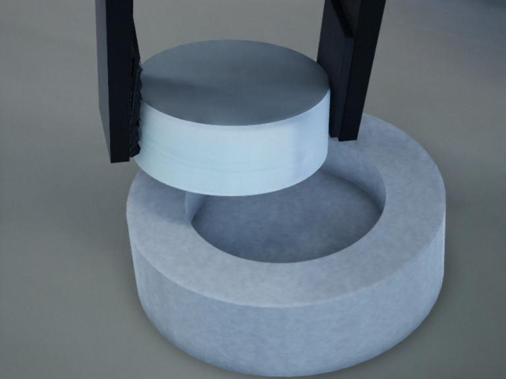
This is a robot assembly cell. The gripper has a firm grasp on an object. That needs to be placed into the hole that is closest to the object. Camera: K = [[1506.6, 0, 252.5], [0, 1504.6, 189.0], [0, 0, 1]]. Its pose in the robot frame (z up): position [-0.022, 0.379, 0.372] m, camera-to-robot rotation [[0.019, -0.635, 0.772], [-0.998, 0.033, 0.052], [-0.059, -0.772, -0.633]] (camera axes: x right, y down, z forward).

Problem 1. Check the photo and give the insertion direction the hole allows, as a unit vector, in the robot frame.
[0.00, 0.00, -1.00]
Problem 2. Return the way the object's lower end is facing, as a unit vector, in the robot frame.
[-0.16, 0.07, -0.98]
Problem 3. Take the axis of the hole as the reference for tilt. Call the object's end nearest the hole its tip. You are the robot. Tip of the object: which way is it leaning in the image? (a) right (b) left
b
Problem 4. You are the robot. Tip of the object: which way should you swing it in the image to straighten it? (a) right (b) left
a
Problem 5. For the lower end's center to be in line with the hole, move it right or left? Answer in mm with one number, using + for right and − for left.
18.3
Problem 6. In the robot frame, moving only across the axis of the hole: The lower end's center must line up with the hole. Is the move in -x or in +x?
-x
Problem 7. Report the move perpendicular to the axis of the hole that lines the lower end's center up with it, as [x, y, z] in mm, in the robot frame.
[-11.5, -19.1, 0.0]
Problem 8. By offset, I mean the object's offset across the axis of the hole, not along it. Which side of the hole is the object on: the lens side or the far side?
the far side
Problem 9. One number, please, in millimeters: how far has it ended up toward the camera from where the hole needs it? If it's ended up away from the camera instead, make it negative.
-12.7 mm
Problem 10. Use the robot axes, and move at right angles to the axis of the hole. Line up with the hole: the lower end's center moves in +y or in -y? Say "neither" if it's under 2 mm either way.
-y
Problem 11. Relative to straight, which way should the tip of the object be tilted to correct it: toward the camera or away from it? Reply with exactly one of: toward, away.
away
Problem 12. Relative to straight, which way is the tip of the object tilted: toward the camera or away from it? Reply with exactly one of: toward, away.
toward
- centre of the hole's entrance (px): [285, 195]
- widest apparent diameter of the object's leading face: 196 px
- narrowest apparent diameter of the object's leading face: 94 px
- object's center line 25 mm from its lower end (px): [230, 83]
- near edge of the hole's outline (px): [291, 262]
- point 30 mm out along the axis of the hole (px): [281, 127]
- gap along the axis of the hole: 13.5 mm
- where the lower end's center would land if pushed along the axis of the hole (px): [232, 176]
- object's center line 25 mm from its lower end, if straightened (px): [224, 89]
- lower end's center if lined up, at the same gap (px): [283, 165]
